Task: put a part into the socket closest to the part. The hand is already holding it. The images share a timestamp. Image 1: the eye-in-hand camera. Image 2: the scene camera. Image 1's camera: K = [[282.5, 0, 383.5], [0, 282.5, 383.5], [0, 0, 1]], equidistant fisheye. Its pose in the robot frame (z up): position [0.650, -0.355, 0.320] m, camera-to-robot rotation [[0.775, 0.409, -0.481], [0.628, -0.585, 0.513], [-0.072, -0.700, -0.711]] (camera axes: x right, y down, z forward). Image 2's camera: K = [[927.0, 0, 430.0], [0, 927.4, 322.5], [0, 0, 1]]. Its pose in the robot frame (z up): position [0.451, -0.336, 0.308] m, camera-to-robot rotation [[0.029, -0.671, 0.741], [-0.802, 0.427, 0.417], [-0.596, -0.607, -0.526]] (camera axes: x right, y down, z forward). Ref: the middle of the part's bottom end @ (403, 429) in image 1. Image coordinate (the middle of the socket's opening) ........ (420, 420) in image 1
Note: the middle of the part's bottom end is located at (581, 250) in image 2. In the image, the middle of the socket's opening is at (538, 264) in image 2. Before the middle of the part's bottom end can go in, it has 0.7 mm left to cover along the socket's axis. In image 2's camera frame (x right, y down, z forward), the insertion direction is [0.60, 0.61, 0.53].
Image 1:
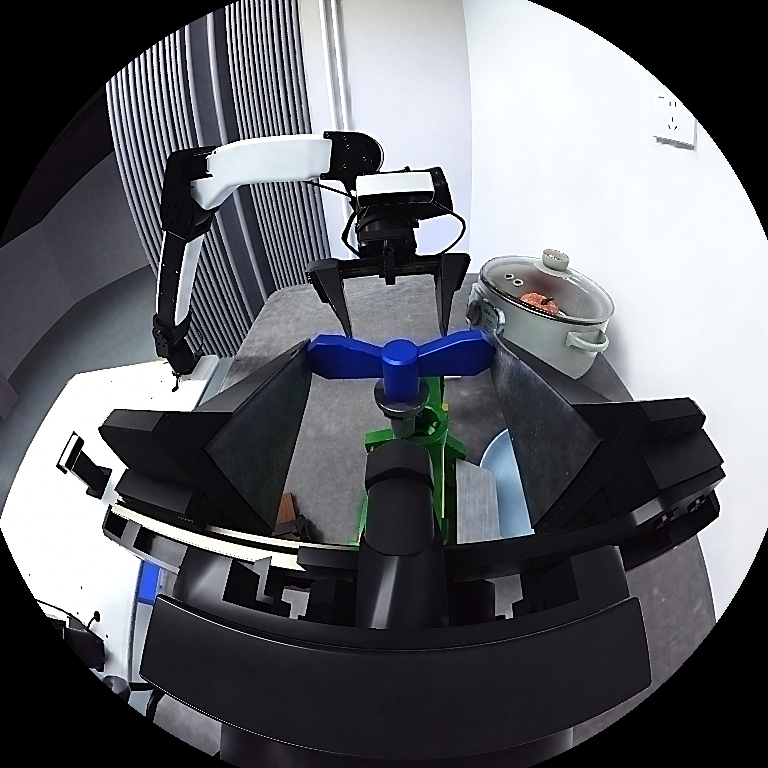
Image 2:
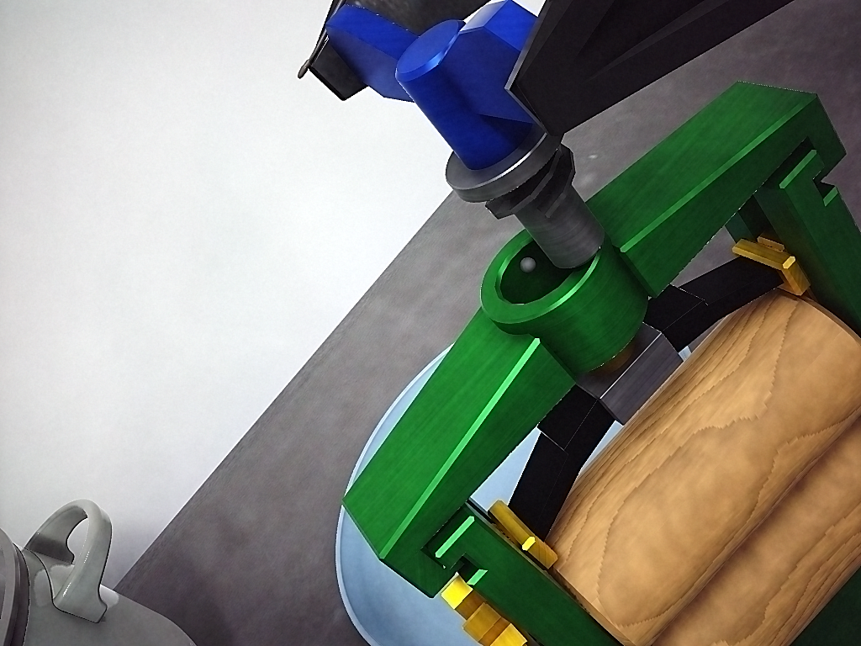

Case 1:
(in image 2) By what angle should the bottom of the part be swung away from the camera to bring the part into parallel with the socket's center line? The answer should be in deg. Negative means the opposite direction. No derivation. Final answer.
0.4

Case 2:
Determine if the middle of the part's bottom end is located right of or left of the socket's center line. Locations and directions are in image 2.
Right

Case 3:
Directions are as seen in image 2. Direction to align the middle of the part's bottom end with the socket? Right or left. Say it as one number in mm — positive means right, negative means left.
-8.5

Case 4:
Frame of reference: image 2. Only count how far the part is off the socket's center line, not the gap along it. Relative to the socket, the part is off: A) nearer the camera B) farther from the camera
A

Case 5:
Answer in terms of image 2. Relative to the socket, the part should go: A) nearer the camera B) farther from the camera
B

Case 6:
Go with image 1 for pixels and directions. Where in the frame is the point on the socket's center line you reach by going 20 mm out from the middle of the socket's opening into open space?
(421, 394)

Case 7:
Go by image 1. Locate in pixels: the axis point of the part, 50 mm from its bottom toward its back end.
(400, 354)

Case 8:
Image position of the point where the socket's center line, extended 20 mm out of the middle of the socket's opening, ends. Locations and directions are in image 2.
(483, 199)

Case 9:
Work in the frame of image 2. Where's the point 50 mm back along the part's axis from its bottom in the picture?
(435, 57)

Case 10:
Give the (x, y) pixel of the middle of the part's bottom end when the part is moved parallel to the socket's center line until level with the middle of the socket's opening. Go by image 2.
(583, 252)

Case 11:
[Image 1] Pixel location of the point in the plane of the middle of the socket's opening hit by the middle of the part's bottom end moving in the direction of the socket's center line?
(403, 430)
